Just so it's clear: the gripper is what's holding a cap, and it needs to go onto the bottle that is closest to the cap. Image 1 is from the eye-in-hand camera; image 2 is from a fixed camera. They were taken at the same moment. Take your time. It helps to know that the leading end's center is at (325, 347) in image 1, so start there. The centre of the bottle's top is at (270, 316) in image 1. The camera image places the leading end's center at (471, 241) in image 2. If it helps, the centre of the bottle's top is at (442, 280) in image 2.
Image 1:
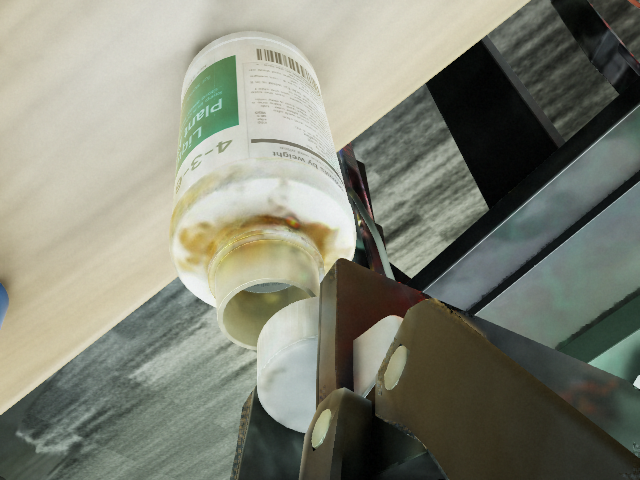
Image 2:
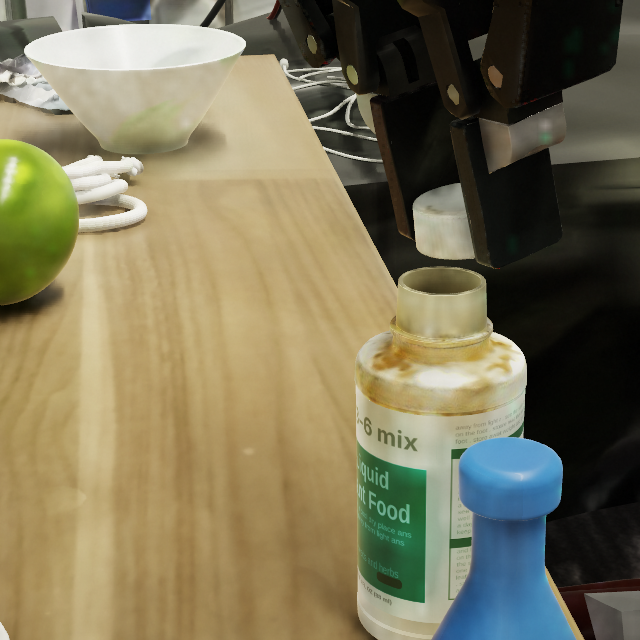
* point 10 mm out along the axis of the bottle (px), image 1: (273, 354)
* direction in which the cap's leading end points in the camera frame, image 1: [-0.04, -0.56, 0.82]
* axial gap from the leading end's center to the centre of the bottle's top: 7.4 mm
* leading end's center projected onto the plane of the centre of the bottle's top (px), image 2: (470, 269)
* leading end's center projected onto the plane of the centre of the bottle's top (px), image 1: (321, 320)
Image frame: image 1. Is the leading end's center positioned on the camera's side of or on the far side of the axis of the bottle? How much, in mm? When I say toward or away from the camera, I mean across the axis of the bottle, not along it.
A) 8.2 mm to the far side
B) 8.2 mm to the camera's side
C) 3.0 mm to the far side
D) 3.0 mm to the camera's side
C
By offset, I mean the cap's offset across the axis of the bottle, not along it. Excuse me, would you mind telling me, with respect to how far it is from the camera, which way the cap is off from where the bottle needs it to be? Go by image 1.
Too far from the camera
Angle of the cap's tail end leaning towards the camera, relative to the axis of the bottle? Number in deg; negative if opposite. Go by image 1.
6
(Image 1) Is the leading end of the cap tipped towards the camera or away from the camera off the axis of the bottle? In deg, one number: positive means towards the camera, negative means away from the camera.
-6
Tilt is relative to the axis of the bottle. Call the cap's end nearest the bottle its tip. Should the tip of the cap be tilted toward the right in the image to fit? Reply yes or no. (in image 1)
no
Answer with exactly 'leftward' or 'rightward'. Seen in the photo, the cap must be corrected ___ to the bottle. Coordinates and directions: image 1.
leftward
